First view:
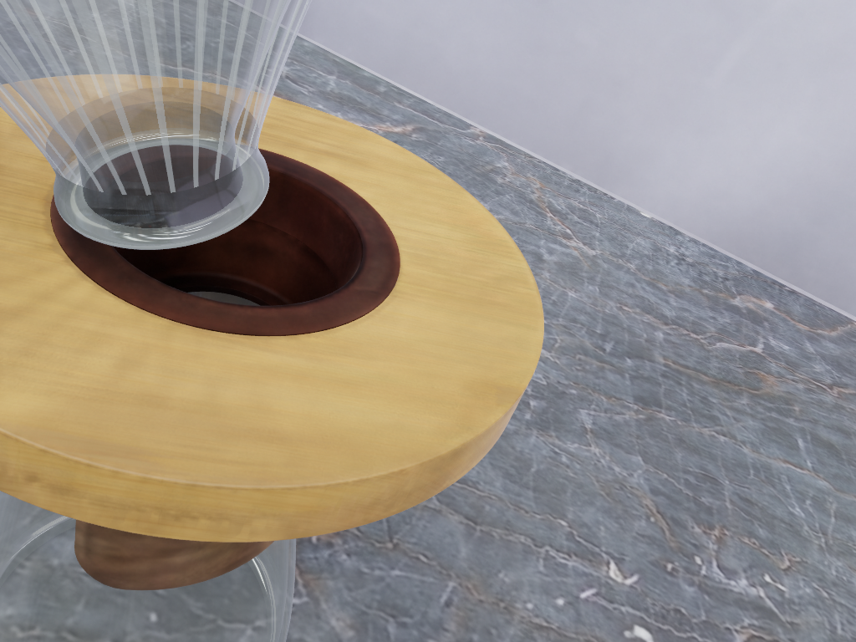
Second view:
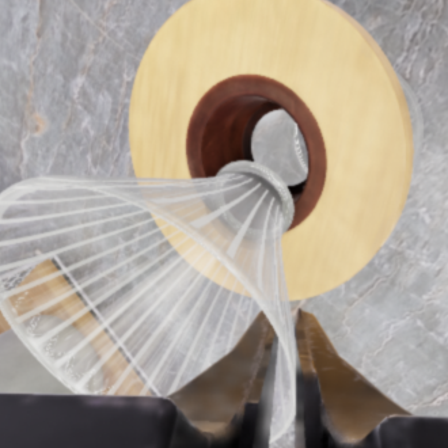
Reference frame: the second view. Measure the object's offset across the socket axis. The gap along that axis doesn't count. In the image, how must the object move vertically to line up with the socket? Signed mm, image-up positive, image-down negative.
+14 mm
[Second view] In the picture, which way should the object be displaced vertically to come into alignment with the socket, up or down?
Up
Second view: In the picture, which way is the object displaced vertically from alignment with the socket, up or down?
Down
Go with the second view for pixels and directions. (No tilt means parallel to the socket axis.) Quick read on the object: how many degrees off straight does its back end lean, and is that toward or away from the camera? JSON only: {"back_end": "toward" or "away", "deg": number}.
{"back_end": "away", "deg": 4}
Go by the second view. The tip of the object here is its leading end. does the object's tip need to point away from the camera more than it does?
yes
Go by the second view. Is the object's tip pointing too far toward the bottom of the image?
No
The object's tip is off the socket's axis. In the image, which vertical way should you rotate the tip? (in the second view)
Down
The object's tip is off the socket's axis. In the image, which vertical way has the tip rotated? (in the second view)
Up
